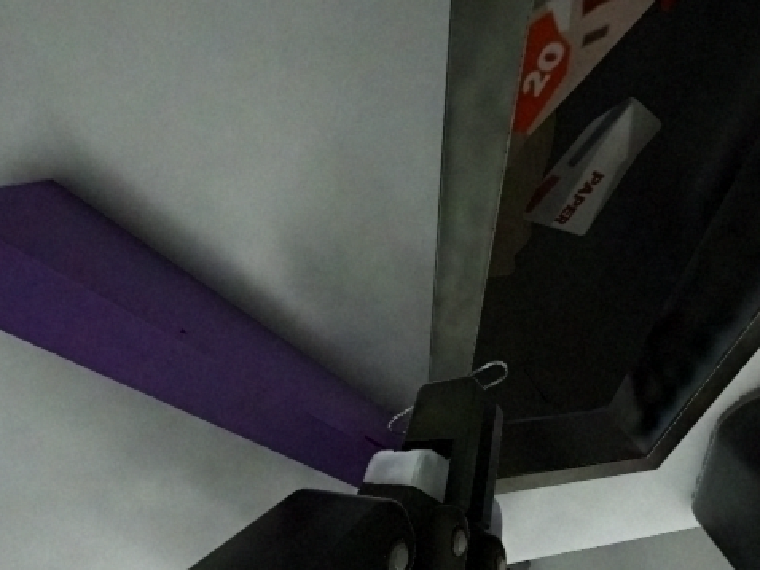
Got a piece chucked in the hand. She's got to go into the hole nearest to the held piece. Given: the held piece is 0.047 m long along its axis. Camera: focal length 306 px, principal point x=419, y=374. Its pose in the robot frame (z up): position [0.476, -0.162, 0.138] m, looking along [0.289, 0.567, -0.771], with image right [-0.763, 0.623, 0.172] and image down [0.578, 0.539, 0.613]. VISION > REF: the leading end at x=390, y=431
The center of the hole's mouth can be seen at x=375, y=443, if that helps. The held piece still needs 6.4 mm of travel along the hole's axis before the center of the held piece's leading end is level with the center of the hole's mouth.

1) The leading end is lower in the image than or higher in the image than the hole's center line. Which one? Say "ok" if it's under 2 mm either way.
ok
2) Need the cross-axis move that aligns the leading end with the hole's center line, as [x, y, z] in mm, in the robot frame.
[0.0, -1.3, 2.0]
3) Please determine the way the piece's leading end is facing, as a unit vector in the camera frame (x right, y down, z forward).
[-0.83, 0.49, 0.28]
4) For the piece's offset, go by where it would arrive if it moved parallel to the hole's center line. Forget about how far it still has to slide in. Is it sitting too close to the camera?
No
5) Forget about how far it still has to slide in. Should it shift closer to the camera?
Yes
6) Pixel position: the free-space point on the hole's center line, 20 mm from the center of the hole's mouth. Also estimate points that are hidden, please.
x=417, y=413
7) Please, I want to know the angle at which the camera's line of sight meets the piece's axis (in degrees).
64.1°
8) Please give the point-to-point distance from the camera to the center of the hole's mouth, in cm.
11.5 cm
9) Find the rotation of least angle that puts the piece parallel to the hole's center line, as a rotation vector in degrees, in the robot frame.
[0, -3, 5]
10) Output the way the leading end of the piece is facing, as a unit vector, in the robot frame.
[0.99, -0.10, -0.06]
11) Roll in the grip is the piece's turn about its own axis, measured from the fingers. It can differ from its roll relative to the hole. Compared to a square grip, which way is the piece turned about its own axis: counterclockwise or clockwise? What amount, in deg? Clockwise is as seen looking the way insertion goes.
clockwise, 5.5°
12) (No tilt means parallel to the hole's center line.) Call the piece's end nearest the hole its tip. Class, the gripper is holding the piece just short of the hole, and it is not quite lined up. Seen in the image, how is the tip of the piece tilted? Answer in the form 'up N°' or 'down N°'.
up 6.3°
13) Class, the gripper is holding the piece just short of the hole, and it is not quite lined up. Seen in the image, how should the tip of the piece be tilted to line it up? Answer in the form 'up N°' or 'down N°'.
down 6.3°
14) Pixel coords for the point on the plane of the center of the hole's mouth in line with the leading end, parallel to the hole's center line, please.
x=377, y=440
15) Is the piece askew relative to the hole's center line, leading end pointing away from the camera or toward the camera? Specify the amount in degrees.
toward, 1.2°
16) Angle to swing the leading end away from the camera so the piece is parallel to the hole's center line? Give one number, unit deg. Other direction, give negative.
1.2
